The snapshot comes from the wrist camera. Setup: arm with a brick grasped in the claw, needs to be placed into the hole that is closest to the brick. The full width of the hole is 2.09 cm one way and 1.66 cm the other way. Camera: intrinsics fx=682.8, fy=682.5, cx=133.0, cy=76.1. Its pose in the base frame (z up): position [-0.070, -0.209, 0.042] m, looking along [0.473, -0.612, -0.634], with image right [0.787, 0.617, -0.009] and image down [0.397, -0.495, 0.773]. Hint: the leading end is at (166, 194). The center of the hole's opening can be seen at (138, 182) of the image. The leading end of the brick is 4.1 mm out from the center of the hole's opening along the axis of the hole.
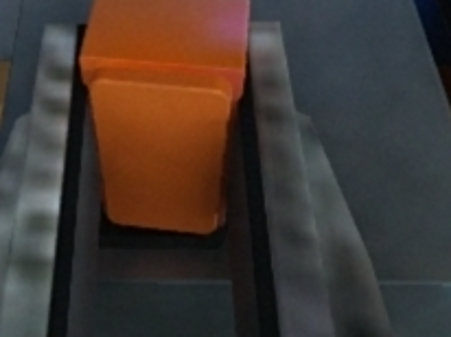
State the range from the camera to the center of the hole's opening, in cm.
9.8 cm
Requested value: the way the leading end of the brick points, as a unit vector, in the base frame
[0.65, -0.76, -0.01]
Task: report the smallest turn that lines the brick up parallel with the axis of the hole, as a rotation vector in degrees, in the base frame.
[-1, 0, -1]
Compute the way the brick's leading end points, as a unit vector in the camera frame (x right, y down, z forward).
[0.04, 0.63, 0.78]
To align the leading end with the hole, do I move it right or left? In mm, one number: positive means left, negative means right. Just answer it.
3.8
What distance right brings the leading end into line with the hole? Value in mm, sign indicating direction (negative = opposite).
-3.8
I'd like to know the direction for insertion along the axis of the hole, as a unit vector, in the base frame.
[0.64, -0.77, 0.00]
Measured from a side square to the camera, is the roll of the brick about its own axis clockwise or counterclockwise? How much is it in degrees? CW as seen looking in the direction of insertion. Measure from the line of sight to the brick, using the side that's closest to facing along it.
7° clockwise
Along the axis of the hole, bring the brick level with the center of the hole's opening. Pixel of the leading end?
(165, 208)
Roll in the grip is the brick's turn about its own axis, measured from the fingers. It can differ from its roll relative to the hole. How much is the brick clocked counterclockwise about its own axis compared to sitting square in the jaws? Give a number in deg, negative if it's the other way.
-7
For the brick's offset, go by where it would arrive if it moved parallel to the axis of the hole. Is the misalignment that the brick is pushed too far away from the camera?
No
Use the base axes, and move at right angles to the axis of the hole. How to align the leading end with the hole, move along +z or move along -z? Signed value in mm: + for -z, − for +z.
4.2
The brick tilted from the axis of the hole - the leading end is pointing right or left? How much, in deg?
1° right
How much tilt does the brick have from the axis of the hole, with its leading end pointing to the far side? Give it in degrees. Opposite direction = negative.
1
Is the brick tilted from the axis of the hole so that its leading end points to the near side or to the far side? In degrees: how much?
1° to the far side
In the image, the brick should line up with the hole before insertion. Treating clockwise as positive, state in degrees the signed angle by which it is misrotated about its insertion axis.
+7°
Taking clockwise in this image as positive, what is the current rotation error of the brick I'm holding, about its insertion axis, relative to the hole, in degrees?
+7°
